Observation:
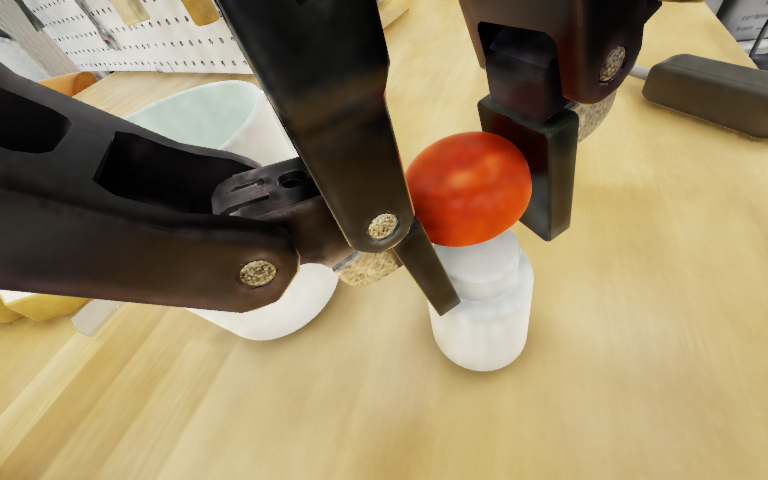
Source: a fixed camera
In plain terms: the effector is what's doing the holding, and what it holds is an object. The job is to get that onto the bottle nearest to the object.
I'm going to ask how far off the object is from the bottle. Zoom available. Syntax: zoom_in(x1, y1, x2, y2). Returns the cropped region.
zoom_in(400, 140, 580, 320)
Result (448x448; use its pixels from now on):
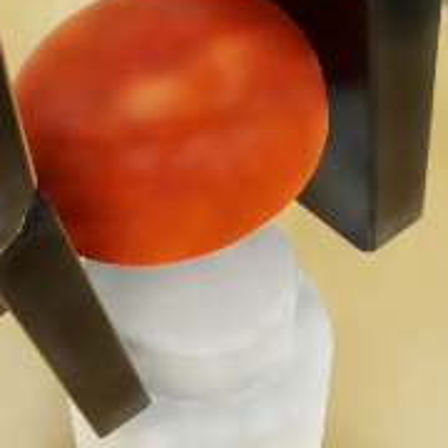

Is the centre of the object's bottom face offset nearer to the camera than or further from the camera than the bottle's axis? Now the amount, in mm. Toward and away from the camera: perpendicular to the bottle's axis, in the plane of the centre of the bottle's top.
4.7 mm further

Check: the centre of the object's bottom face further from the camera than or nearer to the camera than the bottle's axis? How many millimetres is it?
4.7 mm further

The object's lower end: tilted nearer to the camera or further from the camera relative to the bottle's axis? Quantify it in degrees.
4° further

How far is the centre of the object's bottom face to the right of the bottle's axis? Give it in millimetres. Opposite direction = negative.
-2.1

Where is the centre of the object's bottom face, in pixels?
(159, 141)

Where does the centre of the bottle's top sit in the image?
(187, 263)

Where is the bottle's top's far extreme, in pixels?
(182, 187)

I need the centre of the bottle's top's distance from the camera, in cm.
8.5 cm

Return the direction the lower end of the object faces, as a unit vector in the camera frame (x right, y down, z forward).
[0.39, 0.56, 0.73]

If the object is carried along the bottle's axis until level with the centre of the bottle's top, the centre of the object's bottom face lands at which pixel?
(165, 230)

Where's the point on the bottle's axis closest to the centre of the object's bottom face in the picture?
(184, 174)

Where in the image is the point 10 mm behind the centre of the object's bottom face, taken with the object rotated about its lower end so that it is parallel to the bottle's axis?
(154, 58)
